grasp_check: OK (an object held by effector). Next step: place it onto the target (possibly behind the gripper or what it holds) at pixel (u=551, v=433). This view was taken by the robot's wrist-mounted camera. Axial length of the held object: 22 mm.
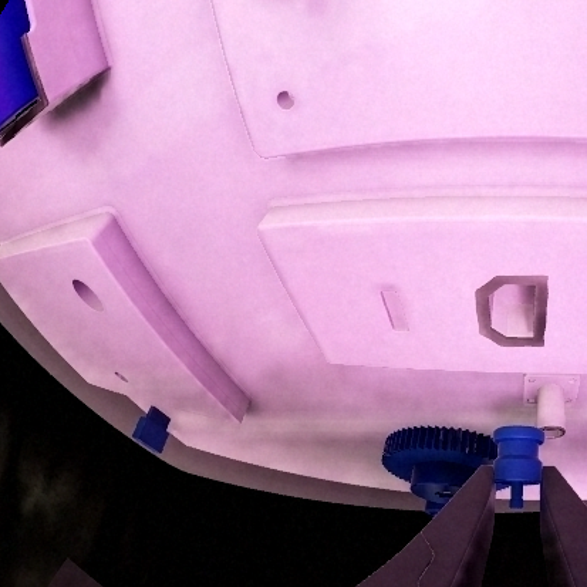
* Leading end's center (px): (518, 431)
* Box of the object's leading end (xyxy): [493, 424, 544, 437]
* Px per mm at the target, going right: 3.3
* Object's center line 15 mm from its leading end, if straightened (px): (517, 480)
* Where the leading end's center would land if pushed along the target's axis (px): (519, 424)
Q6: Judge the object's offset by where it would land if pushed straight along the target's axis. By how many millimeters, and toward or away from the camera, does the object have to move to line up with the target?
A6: 6.0 mm away from the camera.
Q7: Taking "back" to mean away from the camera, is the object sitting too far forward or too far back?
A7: too far forward
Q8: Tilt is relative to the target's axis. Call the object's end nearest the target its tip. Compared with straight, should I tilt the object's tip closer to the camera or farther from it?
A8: Farther from the camera.
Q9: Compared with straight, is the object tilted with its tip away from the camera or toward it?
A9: It's tilted with its tip toward the camera.
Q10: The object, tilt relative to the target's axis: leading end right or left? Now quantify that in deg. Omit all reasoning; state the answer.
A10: 0°
